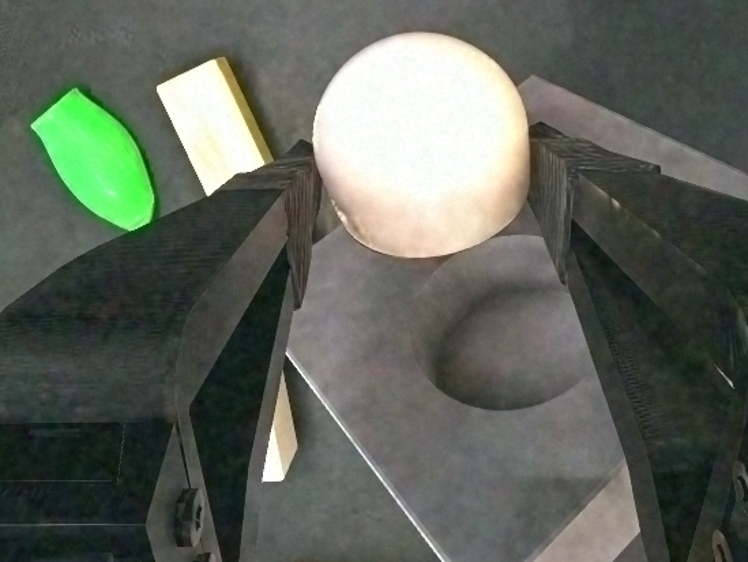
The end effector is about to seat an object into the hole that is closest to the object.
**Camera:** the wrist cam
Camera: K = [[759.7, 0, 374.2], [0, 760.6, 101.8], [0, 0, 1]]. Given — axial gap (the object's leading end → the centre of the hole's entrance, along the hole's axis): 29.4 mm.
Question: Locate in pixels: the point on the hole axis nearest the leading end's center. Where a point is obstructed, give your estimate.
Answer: (469, 218)
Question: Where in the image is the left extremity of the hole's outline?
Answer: (412, 350)
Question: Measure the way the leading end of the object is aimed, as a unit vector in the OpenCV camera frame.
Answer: [0.22, 0.81, 0.54]
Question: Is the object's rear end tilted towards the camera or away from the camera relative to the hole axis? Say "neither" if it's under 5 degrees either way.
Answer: neither
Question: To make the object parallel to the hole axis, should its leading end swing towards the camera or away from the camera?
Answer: away
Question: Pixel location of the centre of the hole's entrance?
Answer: (506, 314)
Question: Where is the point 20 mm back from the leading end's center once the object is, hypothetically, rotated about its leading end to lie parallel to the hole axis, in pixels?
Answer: (400, 113)
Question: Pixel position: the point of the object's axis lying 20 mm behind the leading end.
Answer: (413, 105)
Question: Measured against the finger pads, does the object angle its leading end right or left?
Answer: right
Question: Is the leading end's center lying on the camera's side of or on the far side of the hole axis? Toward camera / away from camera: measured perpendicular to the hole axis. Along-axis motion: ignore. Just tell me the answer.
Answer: far side
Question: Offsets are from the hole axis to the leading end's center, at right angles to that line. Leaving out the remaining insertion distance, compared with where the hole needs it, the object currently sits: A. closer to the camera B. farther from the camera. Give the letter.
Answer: B
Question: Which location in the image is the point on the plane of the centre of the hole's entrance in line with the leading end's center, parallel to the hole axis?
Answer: (472, 284)
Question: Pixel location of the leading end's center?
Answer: (432, 190)
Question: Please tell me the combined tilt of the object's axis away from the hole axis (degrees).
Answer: 7.7
